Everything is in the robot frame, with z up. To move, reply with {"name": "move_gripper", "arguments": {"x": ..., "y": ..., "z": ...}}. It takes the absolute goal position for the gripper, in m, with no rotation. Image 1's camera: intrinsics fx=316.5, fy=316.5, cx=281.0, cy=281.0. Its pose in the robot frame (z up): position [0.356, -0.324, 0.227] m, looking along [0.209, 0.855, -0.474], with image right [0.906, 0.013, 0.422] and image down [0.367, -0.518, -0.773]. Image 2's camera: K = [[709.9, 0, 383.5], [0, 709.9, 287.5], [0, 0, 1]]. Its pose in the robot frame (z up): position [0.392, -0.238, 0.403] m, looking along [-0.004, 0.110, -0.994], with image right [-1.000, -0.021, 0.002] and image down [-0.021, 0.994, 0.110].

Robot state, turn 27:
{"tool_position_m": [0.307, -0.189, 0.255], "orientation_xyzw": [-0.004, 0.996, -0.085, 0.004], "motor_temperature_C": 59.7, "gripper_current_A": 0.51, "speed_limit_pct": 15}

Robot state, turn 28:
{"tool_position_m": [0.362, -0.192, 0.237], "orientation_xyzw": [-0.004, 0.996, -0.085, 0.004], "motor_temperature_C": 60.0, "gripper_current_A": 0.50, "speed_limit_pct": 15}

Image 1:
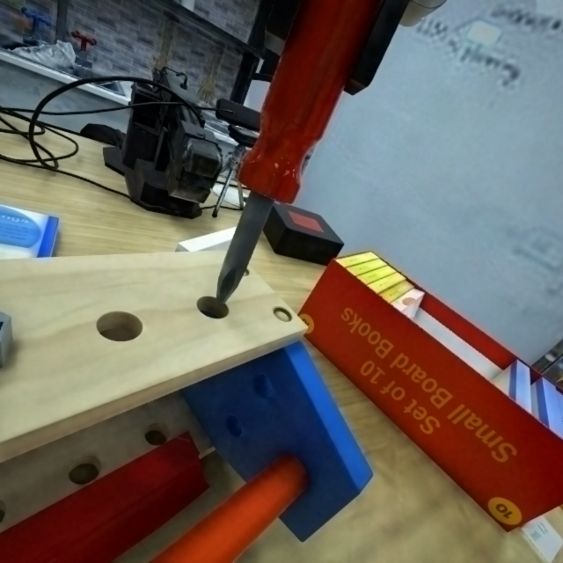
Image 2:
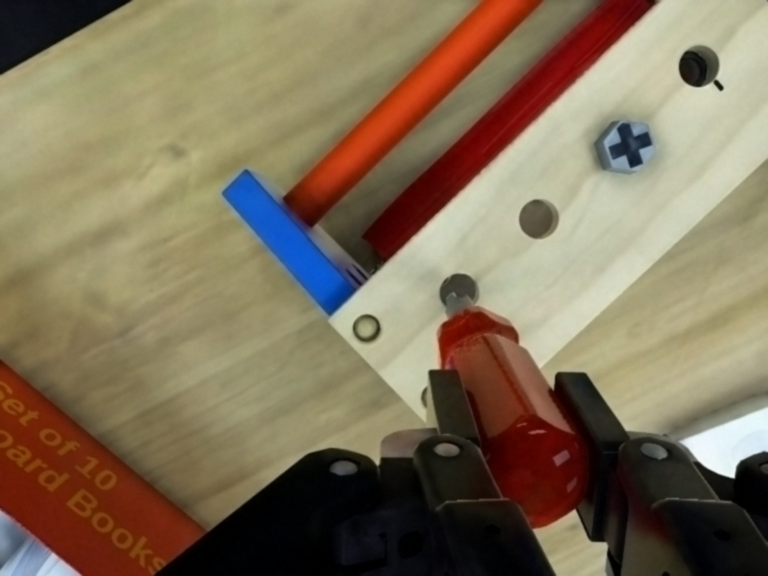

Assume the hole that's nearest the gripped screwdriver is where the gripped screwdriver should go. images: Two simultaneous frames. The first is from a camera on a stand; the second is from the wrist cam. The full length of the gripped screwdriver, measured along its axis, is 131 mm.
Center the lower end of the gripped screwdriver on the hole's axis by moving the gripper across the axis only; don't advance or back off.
{"name": "move_gripper", "arguments": {"x": 0.360, "y": -0.193, "z": 0.237}}
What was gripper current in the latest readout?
0.50 A
